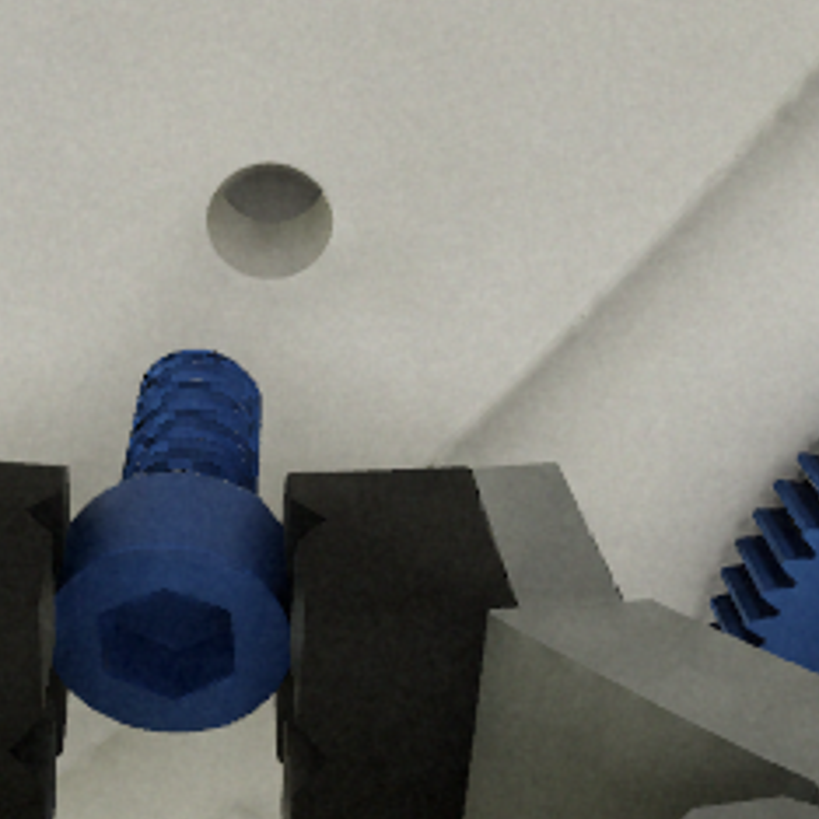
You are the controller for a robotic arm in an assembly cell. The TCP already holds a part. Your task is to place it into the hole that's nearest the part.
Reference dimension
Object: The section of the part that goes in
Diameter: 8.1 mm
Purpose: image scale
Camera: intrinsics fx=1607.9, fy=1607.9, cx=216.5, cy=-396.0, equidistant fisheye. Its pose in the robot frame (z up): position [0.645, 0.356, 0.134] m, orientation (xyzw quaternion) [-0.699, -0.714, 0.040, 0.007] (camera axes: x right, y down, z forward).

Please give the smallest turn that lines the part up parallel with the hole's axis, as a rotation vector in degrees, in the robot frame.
[0, -3, 0]

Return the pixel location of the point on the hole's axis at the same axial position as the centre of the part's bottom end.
[266, 289]

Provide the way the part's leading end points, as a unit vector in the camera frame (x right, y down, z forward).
[0.05, 0.01, 1.00]

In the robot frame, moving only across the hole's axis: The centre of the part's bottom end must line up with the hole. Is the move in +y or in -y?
+y

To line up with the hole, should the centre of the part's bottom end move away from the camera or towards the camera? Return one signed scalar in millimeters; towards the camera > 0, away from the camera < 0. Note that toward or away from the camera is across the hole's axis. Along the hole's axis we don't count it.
8.5

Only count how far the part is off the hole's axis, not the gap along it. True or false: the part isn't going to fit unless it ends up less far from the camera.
True

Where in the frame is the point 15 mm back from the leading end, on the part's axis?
[185, 516]

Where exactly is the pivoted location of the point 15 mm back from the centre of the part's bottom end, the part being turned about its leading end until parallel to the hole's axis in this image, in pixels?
[185, 503]

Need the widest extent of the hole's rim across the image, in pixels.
124

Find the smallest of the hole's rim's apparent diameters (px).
114

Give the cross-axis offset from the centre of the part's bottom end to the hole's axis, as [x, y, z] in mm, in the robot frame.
[-8.2, 4.1, 0.0]

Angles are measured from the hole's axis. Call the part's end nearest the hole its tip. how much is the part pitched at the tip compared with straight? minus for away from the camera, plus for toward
+3°

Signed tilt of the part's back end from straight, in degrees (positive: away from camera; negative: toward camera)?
+3°

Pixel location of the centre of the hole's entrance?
[269, 222]

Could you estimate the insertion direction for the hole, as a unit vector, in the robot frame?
[0.00, 0.00, -1.00]

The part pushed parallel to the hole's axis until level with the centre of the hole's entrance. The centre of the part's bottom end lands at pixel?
[211, 323]

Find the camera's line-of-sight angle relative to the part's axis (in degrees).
28

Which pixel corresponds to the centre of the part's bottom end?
[200, 399]
